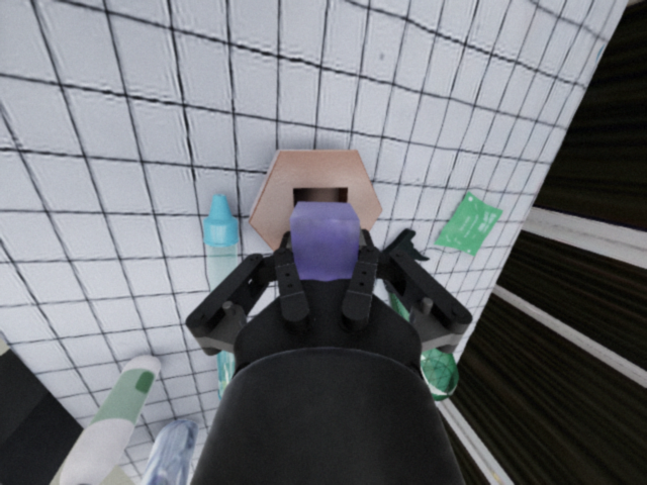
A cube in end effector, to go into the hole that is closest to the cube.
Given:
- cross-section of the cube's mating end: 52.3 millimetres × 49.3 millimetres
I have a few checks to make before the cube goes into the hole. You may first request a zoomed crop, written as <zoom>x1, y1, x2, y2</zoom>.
<zoom>270, 180, 380, 290</zoom>
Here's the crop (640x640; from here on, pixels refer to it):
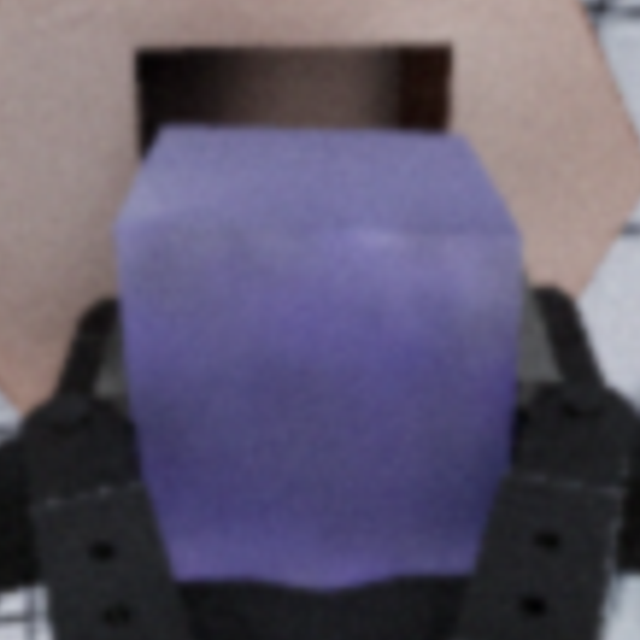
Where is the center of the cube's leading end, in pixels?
[315, 278]
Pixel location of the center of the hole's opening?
[299, 210]
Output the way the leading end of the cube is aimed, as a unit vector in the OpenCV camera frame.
[0.02, -0.41, 0.91]
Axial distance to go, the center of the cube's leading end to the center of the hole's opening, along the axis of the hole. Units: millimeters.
Unclear from this far: roughly 0 to 16 mm. A closer look would help.
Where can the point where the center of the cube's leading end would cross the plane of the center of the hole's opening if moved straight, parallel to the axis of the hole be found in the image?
[295, 253]
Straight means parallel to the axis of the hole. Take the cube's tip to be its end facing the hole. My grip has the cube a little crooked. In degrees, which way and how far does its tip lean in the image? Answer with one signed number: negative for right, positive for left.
-17°
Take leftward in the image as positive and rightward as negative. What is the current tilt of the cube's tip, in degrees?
-17°
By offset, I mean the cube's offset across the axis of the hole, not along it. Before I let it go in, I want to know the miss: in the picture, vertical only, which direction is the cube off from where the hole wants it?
Down
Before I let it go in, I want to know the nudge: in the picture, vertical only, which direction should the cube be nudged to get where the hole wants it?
Up
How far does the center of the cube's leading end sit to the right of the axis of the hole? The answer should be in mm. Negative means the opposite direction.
-0.8
